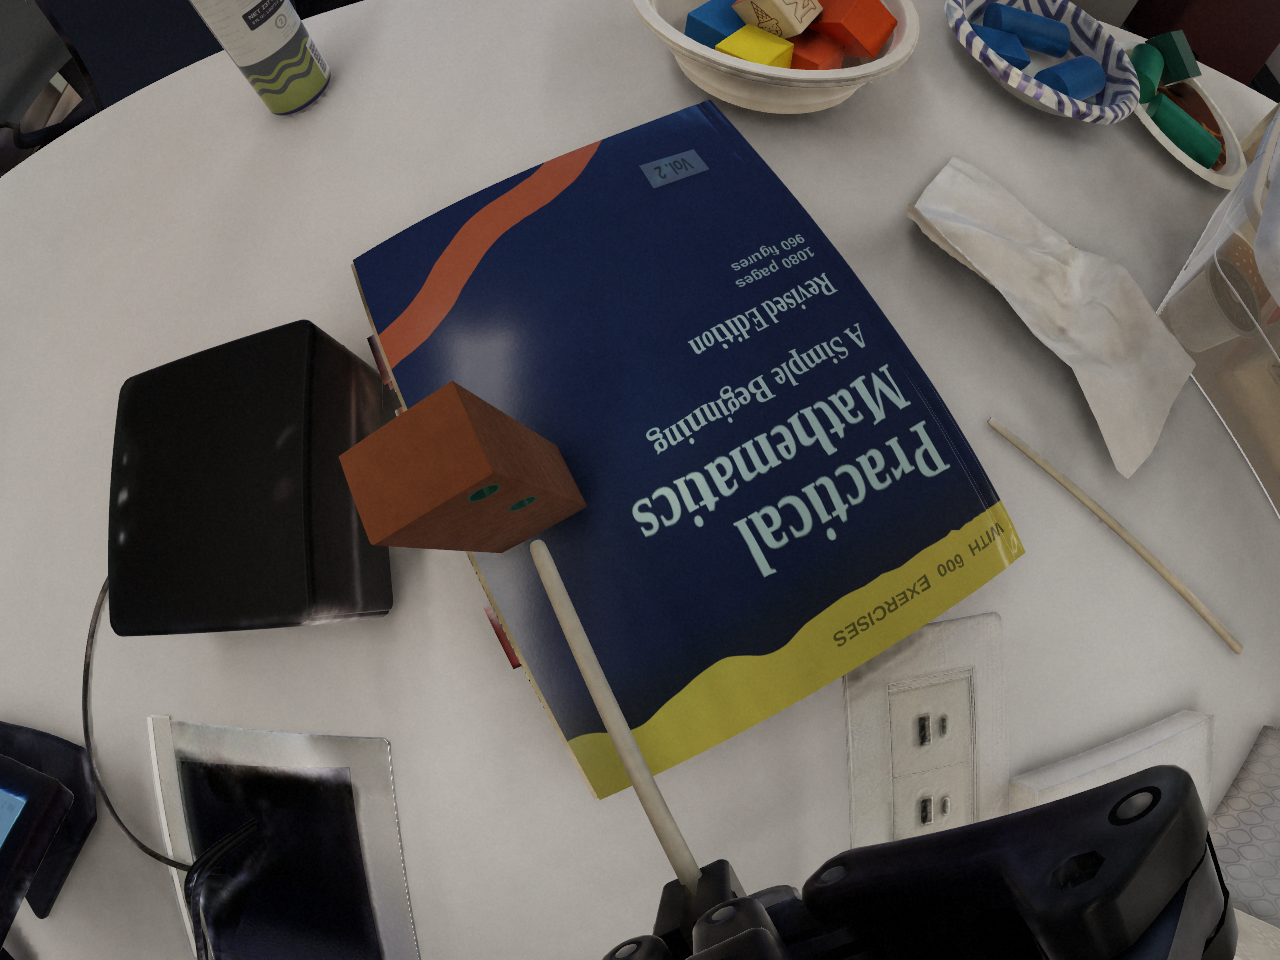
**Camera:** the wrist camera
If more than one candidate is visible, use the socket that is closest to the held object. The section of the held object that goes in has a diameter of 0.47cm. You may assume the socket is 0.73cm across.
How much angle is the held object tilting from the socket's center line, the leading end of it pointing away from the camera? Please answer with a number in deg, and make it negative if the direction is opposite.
17.9
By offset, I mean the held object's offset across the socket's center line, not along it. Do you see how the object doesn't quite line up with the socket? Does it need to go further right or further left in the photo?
It needs to go further right.
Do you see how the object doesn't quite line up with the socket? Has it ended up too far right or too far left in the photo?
It's ended up too far left.
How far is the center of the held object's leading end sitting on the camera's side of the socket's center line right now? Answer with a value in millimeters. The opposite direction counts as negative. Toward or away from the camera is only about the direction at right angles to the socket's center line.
4.9
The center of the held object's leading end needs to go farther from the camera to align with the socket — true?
Yes
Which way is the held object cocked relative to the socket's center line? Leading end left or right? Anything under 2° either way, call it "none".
Right
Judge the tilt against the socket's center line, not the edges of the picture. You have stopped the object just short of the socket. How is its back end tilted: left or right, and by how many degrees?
Left, 2.8°
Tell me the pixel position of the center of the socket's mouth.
(522, 503)
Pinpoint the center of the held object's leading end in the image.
(536, 543)
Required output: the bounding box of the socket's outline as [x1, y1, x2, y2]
[510, 497, 535, 510]
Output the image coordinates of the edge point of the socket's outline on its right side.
(535, 497)
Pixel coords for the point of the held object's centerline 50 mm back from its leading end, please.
(613, 719)
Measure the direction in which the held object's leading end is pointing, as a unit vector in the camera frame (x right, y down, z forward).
[-0.42, -0.76, 0.49]
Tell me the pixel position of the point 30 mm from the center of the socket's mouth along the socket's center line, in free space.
(571, 603)
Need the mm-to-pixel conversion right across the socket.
3.7
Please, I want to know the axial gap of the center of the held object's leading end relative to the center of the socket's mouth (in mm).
12.3 mm
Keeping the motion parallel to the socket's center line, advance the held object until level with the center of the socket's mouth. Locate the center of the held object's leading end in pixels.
(516, 501)
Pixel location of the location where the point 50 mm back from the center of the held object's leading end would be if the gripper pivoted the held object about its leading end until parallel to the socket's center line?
(624, 716)
